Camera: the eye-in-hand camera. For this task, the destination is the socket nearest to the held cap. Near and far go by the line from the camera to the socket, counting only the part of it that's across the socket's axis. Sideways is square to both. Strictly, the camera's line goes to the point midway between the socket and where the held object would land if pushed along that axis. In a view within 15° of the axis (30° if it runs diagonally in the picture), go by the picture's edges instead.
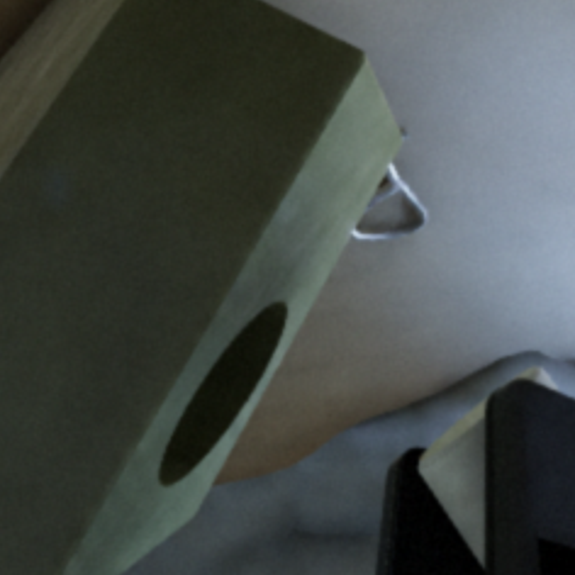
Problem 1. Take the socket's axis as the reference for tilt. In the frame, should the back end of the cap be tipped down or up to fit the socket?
up

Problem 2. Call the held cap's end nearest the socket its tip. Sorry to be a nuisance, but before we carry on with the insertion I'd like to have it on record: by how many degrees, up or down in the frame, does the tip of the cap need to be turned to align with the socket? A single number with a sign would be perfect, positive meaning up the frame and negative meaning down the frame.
-26°

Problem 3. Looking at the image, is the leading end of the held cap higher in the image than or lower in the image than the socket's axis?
higher
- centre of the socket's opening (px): (230,389)
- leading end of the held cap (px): (478,411)
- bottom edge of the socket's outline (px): (168,486)

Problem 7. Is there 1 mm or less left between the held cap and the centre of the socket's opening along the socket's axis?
no
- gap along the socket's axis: 38 mm
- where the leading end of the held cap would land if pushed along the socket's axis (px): (280,305)
